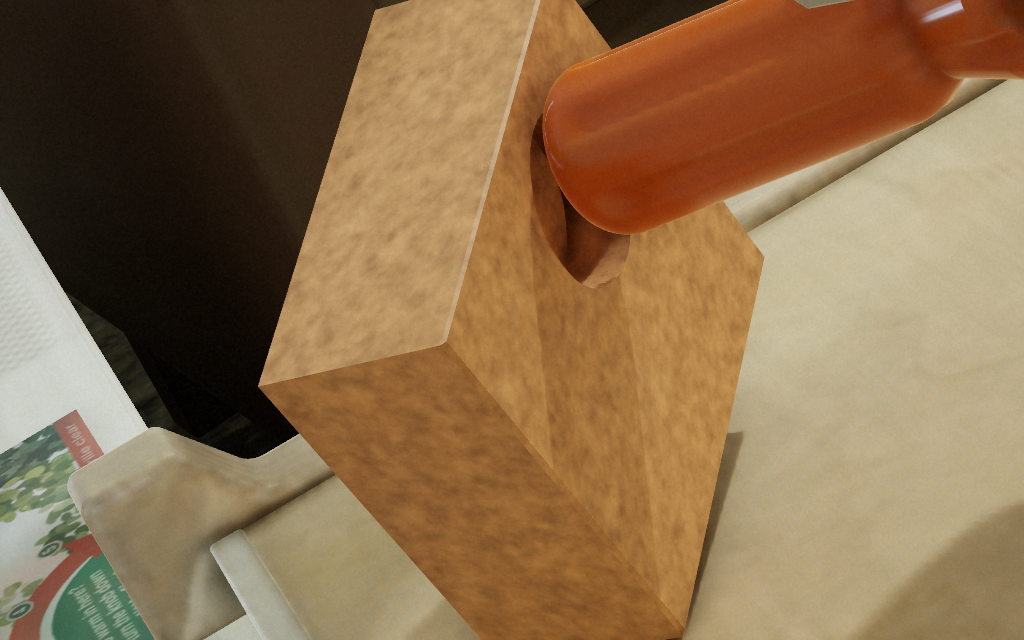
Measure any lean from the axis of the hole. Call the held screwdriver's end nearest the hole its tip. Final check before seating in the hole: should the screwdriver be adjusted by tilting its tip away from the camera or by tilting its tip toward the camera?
It should be adjusted by tilting its tip 4° toward the camera.
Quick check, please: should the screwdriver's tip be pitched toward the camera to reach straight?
Yes
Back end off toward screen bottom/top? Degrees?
Toward screen top, 7°
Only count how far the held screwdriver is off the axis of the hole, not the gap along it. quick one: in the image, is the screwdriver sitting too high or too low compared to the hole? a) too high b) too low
a
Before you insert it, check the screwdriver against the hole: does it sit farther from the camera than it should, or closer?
Closer
